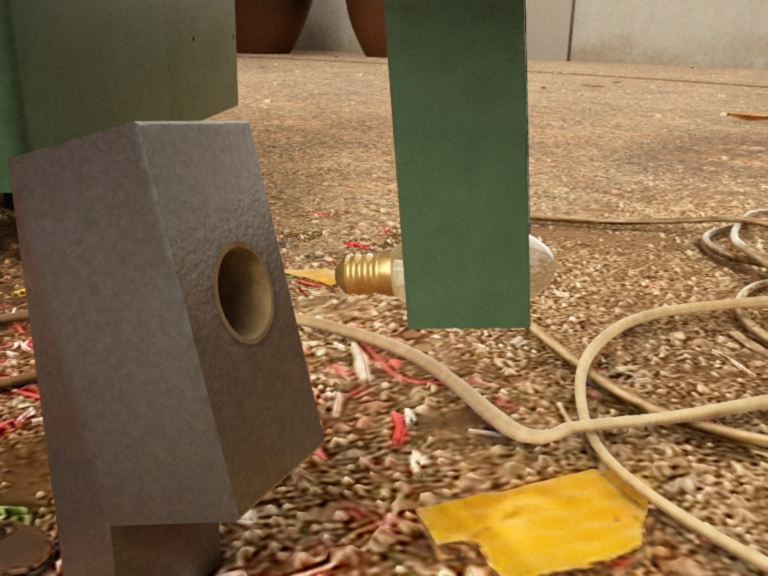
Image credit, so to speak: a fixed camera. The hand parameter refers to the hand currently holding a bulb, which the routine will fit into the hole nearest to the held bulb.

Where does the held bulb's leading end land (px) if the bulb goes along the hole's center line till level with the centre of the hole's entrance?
(245,291)
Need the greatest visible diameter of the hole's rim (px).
93
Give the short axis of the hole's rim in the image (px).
51
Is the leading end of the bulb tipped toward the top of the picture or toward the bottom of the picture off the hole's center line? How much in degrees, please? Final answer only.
7.0° up
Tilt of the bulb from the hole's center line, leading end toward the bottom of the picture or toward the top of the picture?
Up
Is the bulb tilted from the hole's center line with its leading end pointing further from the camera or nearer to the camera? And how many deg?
10.3° nearer
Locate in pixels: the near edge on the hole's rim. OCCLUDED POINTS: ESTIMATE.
(219,297)
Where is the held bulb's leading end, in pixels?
(336,275)
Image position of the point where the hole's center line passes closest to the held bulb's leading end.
(336,276)
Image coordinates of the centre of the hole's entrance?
(245,292)
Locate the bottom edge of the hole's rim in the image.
(254,338)
